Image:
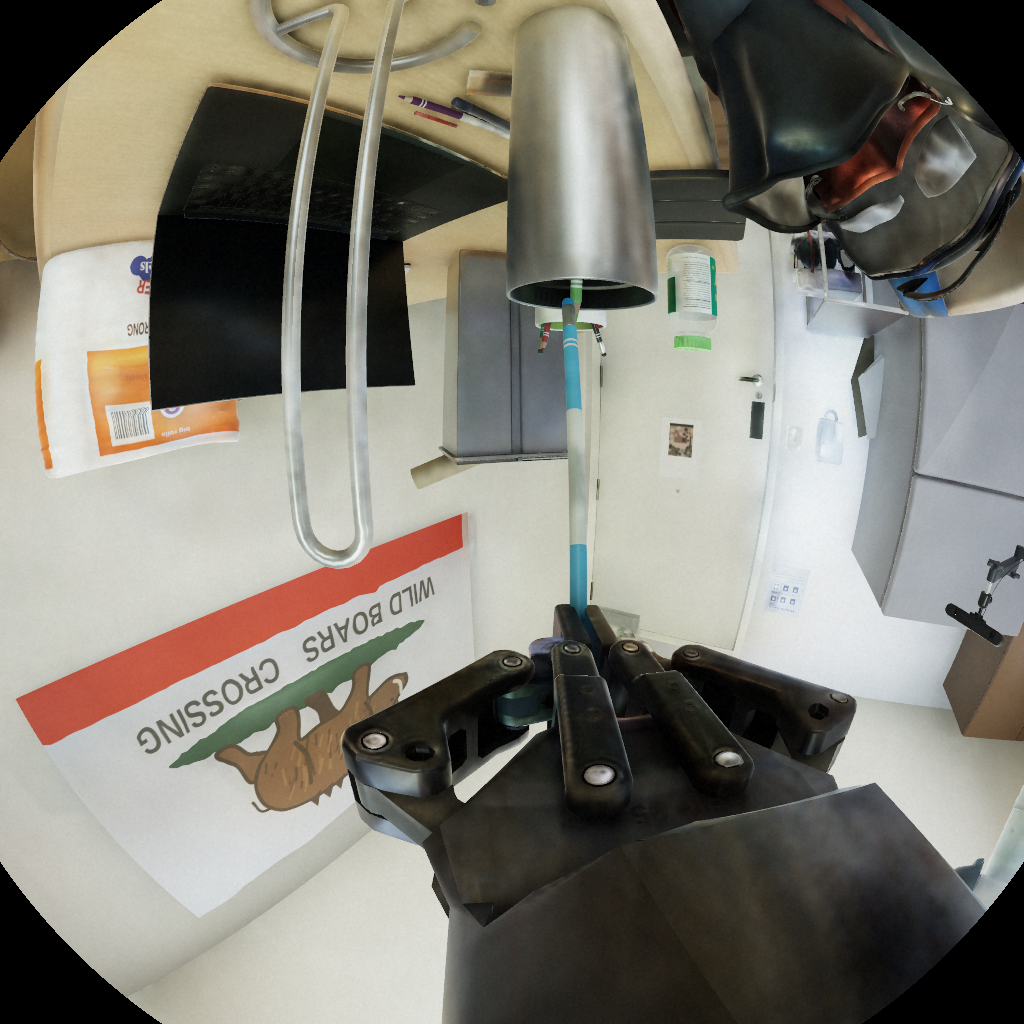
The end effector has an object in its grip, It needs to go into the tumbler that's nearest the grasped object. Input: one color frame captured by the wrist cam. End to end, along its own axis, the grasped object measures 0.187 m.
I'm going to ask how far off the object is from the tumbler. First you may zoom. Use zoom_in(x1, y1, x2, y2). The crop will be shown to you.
zoom_in(340, 140, 660, 460)
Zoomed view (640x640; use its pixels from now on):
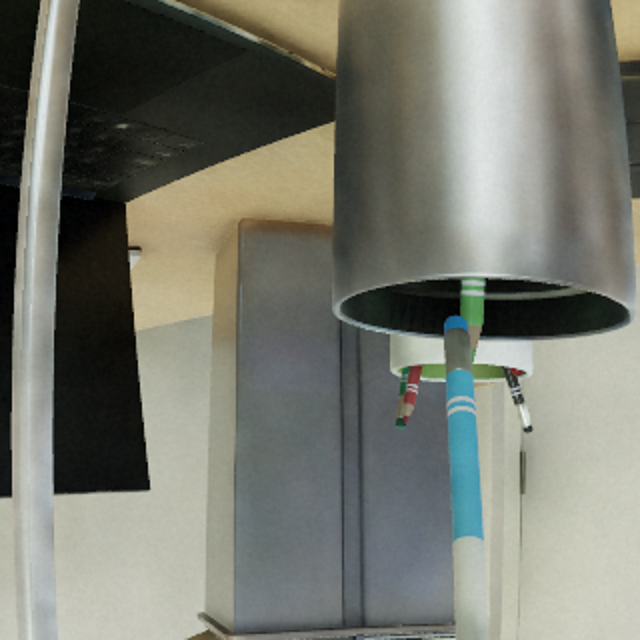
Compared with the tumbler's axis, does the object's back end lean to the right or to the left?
right
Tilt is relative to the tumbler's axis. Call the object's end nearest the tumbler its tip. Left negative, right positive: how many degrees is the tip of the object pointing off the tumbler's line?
-3°
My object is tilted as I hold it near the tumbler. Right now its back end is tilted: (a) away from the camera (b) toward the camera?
b
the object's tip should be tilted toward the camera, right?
yes
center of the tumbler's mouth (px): x=484, y=314
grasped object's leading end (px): x=455, y=321
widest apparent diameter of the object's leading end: 23 px
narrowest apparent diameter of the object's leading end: 16 px
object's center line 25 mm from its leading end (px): x=460, y=393
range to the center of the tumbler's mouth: 23.3 cm
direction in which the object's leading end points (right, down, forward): [0.02, -0.96, 0.27]
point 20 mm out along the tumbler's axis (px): x=484, y=387
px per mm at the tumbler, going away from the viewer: 0.8
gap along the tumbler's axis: 2 mm
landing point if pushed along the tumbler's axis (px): x=455, y=313
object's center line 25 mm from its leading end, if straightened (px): x=455, y=413
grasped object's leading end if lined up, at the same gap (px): x=484, y=322
